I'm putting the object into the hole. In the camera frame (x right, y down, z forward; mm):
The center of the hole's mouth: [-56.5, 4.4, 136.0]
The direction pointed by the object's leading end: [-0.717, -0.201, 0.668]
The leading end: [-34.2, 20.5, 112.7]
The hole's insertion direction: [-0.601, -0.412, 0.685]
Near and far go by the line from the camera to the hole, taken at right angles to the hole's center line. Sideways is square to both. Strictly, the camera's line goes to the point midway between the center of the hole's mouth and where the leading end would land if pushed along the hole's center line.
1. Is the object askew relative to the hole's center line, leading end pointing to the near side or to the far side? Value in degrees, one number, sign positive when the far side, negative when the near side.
7
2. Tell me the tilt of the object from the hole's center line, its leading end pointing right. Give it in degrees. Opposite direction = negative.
-12
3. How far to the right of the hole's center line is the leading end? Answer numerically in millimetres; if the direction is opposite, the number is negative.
0.3
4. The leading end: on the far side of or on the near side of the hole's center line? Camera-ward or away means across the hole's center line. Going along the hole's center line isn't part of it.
Far side
